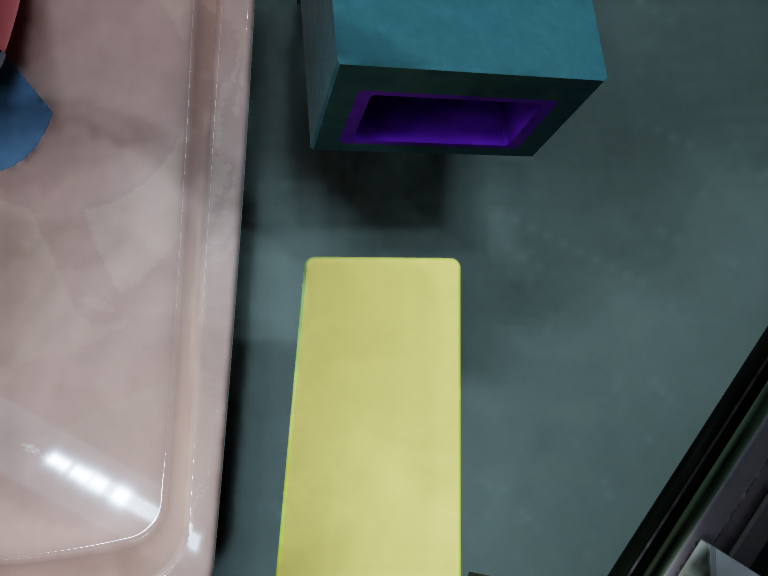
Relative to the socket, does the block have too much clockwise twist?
No.
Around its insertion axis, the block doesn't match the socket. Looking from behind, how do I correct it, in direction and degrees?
Clockwise by 17°
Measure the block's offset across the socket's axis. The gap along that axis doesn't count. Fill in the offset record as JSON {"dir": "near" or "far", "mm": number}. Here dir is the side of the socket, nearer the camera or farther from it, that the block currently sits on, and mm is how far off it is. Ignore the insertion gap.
{"dir": "near", "mm": 1.7}
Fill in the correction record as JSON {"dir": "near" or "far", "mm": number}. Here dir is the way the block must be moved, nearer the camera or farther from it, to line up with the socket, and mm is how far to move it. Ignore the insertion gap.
{"dir": "far", "mm": 1.7}
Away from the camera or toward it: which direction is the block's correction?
Away from the camera.
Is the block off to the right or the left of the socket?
It's off to the left.
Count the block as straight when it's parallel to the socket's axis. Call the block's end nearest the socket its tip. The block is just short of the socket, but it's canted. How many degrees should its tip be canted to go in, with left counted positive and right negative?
+7°
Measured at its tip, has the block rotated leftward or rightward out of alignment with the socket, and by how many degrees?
Rightward, 7°
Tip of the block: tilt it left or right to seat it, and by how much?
Left by 7°
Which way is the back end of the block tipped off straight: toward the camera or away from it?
The back end is tipped toward the camera.
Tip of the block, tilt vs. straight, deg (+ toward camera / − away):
-7°
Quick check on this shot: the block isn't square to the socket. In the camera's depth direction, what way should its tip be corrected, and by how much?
Toward the camera, 7°
